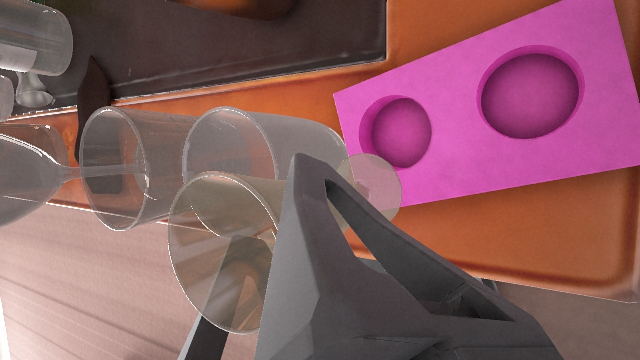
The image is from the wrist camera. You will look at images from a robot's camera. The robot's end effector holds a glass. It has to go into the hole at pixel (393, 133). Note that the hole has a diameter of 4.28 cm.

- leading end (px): (365, 191)
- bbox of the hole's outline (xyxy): [358, 95, 431, 171]
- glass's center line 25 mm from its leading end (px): (344, 199)
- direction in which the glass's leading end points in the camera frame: [0.52, -0.12, 0.85]
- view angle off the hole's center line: 19°
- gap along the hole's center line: 18.9 mm
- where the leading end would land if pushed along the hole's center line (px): (378, 186)
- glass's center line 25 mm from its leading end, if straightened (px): (344, 198)
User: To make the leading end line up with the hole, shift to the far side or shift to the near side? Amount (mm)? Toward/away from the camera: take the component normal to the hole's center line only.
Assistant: 15.0 mm to the near side
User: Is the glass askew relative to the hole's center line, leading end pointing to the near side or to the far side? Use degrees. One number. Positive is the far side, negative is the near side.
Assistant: 0
